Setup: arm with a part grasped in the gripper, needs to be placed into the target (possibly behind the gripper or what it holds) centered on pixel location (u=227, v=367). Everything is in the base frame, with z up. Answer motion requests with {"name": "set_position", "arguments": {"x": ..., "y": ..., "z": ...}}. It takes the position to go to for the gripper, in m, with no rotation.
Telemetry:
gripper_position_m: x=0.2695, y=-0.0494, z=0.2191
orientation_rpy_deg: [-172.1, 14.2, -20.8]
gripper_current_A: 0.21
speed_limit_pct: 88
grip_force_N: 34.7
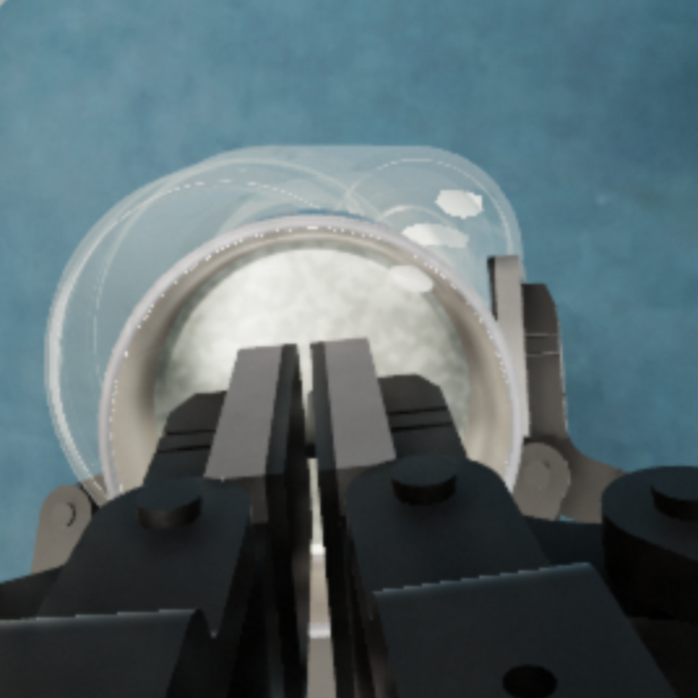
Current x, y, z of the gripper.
x=0.2695, y=-0.0494, z=0.2191
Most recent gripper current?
0.21 A
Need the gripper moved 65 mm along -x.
{"name": "set_position", "arguments": {"x": 0.2045, "y": -0.0494, "z": 0.2191}}
